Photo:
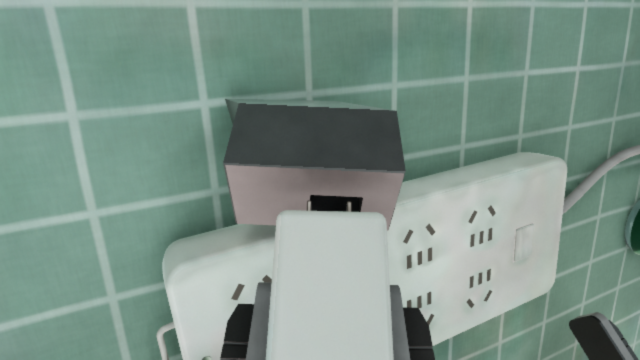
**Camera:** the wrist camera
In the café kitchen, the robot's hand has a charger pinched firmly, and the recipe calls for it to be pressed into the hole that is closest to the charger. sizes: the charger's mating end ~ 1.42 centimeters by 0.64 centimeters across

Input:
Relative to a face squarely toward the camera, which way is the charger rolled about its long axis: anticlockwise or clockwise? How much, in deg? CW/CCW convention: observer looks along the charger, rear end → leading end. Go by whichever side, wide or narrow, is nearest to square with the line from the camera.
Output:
clockwise, 1°
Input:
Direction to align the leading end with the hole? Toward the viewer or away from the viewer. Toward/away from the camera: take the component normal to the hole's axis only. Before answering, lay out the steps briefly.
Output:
Leading end at x=329, y=204, hole at x=335, y=205
Gap along the axis ≈ 7.5 mm
Pushed straight in, it lands at x=329, y=186
Its miss has a component of 18.8 px toward the viewer
Scale that way ≈ 1.82 px/mm
Offset = 18.8 / 1.82 = 10.3 mm
So: away
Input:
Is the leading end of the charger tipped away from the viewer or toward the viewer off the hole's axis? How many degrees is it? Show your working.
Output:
If it were straight, the charger would be seen about 52° from end-on
It's seen about 67° from end-on
Its rear end leans 67 - 52 = 15° away from the viewer, so its leading end points toward the viewer
So: toward, 15°
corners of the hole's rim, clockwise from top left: x=309, y=194, x=363, y=197, x=359, y=215, x=309, y=213
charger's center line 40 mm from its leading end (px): x=327, y=336
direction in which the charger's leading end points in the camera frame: [0.02, -0.90, 0.44]
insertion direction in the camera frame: [0.03, -0.75, 0.66]
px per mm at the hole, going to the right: 2.8
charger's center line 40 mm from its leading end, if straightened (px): x=326, y=326
